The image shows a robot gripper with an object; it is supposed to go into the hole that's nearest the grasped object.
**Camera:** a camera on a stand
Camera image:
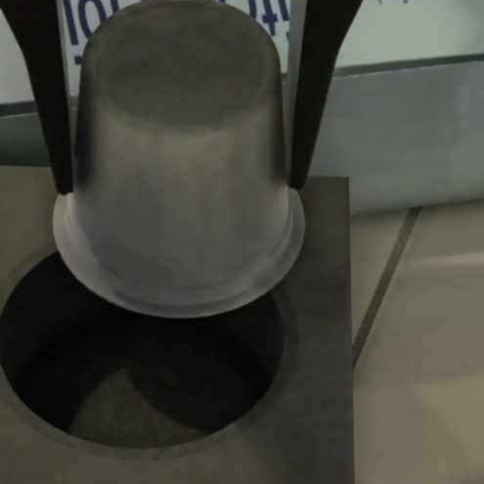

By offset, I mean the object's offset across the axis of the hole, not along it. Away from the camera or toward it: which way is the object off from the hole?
away

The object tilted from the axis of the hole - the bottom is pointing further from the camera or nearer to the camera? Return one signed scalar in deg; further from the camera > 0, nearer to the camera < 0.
1

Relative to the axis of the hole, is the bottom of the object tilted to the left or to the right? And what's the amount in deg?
0°

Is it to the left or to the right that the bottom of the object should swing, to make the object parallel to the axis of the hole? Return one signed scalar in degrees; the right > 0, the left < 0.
0

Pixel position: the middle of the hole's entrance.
(141, 335)

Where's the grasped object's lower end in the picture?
(179, 222)

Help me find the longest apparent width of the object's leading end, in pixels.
251 px

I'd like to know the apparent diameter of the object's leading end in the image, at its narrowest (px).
187 px

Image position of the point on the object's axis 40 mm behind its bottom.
(181, 83)

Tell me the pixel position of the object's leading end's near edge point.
(179, 318)

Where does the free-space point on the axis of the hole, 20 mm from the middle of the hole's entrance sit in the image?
(141, 267)

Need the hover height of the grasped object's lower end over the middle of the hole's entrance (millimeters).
0.6 mm

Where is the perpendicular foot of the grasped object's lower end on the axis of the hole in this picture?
(141, 333)

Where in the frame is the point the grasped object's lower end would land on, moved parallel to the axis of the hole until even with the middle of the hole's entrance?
(179, 224)

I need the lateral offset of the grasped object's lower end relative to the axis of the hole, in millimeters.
30.9 mm
